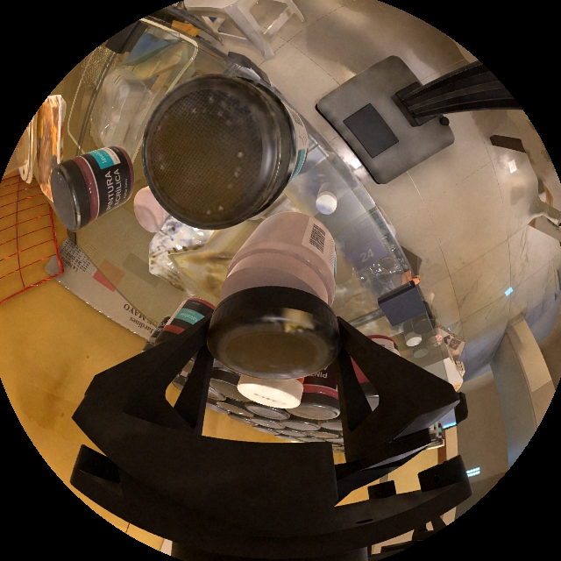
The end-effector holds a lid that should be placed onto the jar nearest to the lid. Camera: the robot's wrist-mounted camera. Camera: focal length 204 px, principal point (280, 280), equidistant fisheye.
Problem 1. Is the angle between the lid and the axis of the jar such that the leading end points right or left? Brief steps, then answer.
Leading end at (274, 333)
10 mm back along its center line: (273, 348)
If it were straight, that would be at (269, 348)
The difference has a component of 4.3 px right
At about 1.96 px/mm, that's 4.3 / 1.96 = 2.2 mm
Its tail end leans asin(2.2 / 10) = 13° that way, so its leading end points left
Final answer: Left

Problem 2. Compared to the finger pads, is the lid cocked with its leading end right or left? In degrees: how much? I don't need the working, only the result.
1 deg right

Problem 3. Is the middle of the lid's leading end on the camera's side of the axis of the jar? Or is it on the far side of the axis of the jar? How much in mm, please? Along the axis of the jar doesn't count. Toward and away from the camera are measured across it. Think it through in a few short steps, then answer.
Leading end at (274, 333), jar at (270, 312)
Gap along the axis ≈ 8.9 mm
Pushed straight on, it lands at (278, 320)
Its miss has a component of 5.1 px away from the camera
Scale that way ≈ 1.12 px/mm
Offset = 5.1 / 1.12 = 4.6 mm
Final answer: 4.6 mm to the far side
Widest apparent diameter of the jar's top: 110 px
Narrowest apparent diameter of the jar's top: 72 px
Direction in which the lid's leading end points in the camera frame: [0.01, -0.65, 0.76]
